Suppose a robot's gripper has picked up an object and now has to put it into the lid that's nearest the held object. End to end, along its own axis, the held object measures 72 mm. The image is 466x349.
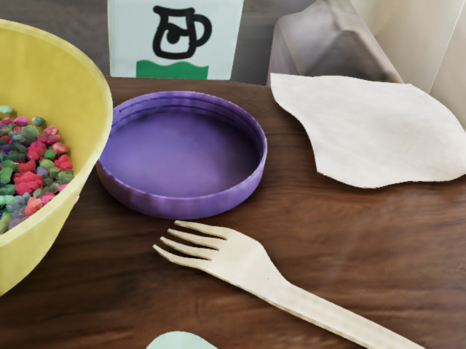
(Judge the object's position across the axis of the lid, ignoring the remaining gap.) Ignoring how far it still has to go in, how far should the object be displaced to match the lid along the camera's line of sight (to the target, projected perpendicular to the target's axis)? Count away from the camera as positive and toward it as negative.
+7 mm

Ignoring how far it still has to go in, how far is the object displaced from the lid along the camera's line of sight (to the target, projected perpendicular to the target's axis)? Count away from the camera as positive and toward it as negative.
-7 mm

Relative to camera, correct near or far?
Far

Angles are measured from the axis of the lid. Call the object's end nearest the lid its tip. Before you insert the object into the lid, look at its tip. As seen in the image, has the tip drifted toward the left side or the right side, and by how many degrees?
The left side, 4 degrees

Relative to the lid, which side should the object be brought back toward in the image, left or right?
Right

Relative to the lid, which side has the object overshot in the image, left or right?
Left
